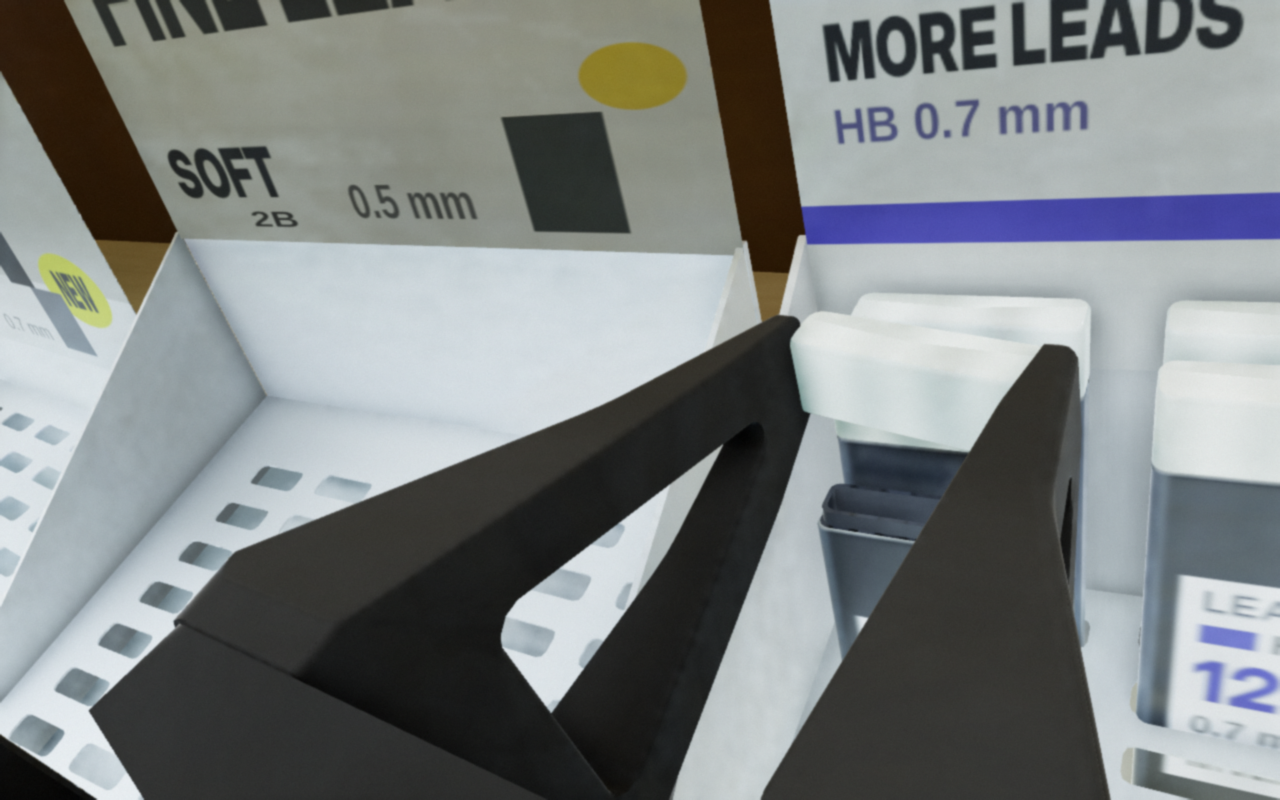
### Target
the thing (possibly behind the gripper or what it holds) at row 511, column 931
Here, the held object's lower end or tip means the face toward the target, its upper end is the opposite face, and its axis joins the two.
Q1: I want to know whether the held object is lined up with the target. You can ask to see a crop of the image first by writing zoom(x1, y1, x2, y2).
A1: zoom(720, 310, 1120, 710)
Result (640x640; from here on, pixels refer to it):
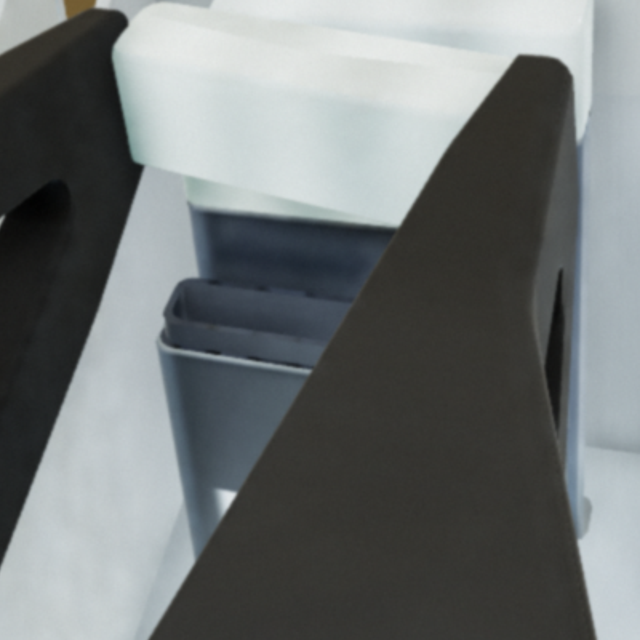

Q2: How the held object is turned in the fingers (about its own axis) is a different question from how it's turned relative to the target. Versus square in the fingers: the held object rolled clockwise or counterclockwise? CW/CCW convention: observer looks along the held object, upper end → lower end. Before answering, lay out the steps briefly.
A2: Across its lower end, its midline runs from (147, 135) to (519, 218)
Square in the fingers, that would run from (138, 146) to (526, 205)
So it's rolled about 6° clockwise
So: clockwise

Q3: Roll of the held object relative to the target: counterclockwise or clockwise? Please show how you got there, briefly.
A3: Across its lower end, its midline runs from (147, 135) to (519, 218)
Matched to the target, that would run from (131, 157) to (531, 192)
So it's rolled about 12° clockwise
So: clockwise

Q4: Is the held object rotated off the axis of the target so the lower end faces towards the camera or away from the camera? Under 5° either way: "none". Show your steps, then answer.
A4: If it were straight, the held object would be seen about 53° from end-on
It's seen about 52° from end-on
Its upper end leans 53 - 52 = 1° towards the camera, so its lower end points away from the camera
So: none

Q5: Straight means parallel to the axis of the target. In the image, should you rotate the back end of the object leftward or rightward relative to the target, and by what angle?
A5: Rightward, 2°

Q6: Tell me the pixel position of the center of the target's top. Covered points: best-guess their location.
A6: (338, 321)

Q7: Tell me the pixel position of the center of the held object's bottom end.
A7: (318, 173)

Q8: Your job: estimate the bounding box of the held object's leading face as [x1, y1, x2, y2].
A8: [123, 109, 539, 252]

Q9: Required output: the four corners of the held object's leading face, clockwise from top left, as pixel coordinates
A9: (171, 109), (539, 185), (497, 252), (123, 163)

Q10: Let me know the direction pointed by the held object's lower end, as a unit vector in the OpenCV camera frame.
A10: [0.25, 0.79, 0.55]

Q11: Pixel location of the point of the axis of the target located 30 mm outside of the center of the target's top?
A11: (313, 25)

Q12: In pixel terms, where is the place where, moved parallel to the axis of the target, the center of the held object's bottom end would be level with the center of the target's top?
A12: (331, 321)
